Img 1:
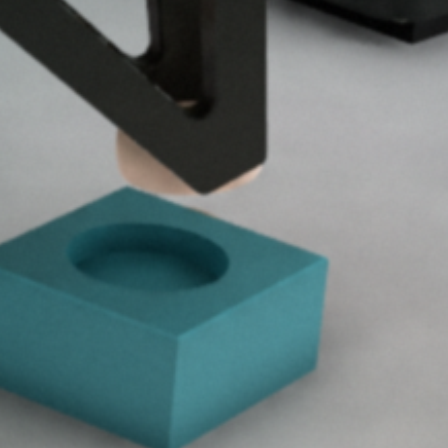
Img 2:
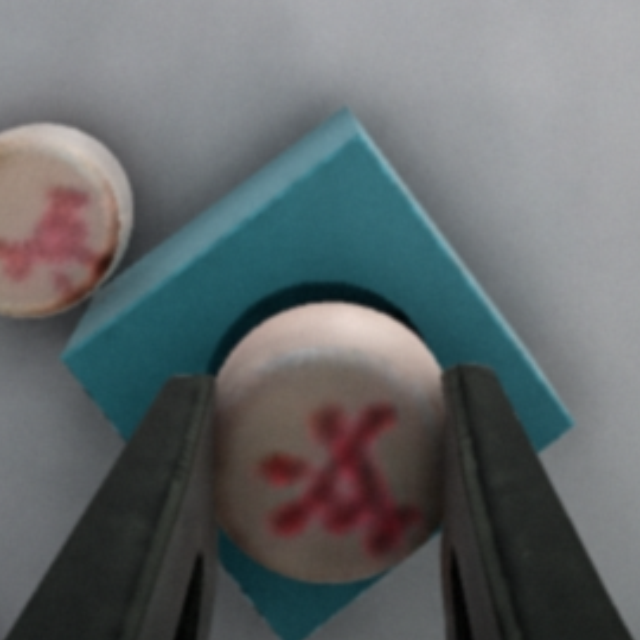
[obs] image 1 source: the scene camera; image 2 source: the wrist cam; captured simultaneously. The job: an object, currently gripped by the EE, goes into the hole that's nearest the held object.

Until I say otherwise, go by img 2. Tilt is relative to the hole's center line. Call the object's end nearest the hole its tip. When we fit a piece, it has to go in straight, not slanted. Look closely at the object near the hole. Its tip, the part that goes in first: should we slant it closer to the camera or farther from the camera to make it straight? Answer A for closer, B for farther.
B

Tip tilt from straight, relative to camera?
5° toward the camera.

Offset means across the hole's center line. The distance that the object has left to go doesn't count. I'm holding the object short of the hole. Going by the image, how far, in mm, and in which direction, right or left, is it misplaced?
1.1 mm, right

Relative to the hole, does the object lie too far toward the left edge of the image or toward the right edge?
It lies too far toward the right edge.

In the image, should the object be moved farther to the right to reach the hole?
No

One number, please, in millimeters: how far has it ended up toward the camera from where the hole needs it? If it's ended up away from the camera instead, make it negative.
+6.5 mm

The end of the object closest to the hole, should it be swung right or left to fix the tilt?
It should be swung left.

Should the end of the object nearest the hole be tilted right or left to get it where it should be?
left

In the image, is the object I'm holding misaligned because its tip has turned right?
Yes
